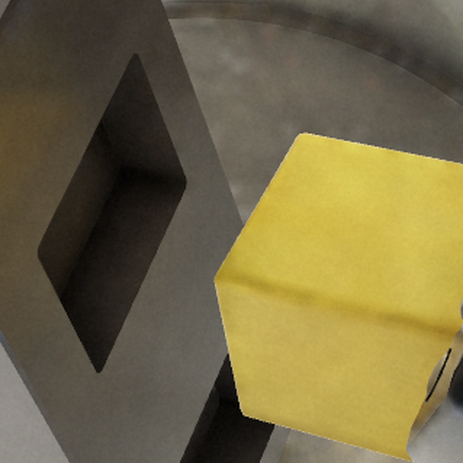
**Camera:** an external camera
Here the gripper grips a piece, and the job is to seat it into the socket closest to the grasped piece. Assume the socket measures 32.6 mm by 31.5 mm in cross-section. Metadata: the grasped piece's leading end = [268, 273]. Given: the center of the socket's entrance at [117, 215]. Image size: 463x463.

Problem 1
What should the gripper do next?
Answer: Turn the piece 11° counterclockwise, as seen from its back end. Move the piece 2.9 mm up in the image and 7.0 mm towards the camera. Then push it straight in.
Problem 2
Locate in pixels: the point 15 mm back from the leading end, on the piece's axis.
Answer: [377, 299]
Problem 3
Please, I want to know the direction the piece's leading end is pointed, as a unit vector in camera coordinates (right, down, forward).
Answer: [-0.83, -0.19, 0.52]
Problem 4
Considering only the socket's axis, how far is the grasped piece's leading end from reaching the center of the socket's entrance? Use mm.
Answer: 19.8 mm
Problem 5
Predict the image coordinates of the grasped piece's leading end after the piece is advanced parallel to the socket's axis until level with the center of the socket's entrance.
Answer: [132, 241]
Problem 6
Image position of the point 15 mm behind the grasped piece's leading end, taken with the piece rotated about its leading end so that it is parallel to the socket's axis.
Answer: [378, 298]
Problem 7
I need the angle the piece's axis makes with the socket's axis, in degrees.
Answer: 1
